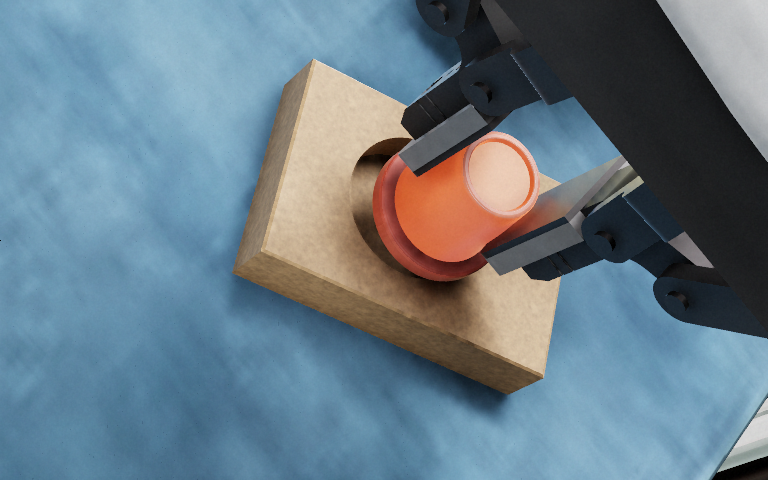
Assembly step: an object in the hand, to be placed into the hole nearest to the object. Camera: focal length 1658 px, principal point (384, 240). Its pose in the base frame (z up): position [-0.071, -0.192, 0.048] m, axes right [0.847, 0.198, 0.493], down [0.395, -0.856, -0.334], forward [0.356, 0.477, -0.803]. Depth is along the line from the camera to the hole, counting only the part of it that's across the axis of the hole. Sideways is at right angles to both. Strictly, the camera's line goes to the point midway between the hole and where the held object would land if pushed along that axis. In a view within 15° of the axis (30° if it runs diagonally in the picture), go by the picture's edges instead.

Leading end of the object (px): (434, 213)
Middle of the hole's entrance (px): (415, 207)
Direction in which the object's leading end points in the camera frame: [-0.46, 0.26, 0.85]
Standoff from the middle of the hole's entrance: 4 mm
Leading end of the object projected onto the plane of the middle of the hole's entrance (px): (426, 218)
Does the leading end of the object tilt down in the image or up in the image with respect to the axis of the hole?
Up
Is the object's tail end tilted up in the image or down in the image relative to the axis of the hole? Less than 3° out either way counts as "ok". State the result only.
ok
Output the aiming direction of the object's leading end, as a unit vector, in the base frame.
[0.02, 0.09, -1.00]
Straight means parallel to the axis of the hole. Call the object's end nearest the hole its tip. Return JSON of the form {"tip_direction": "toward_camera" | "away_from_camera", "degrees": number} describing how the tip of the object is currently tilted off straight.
{"tip_direction": "away_from_camera", "degrees": 5}
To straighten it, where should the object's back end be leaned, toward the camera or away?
It should be leaned away from the camera.
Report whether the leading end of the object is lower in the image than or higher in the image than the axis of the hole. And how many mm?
4 mm lower
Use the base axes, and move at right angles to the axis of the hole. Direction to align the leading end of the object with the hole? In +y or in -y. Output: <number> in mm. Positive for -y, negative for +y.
-2
